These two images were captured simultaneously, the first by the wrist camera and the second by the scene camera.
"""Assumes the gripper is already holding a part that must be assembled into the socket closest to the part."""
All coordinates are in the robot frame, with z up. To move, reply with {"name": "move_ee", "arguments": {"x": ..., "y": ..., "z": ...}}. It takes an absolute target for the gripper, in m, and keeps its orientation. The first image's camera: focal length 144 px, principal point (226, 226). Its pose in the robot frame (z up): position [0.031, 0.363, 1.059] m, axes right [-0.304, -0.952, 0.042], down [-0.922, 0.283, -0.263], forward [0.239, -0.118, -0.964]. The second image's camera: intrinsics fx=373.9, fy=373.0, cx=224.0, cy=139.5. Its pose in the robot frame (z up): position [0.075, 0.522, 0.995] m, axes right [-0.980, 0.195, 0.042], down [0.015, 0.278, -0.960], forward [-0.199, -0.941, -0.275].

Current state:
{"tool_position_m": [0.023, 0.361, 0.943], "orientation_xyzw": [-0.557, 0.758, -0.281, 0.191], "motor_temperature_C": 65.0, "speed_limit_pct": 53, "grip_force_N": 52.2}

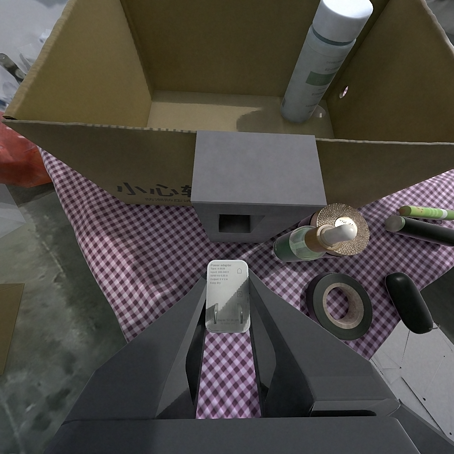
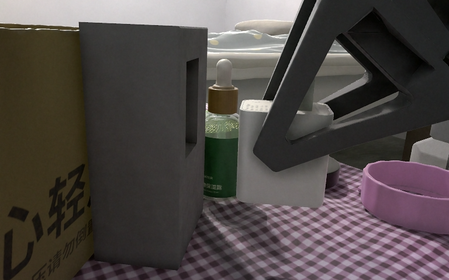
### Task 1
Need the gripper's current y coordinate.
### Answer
0.361 m
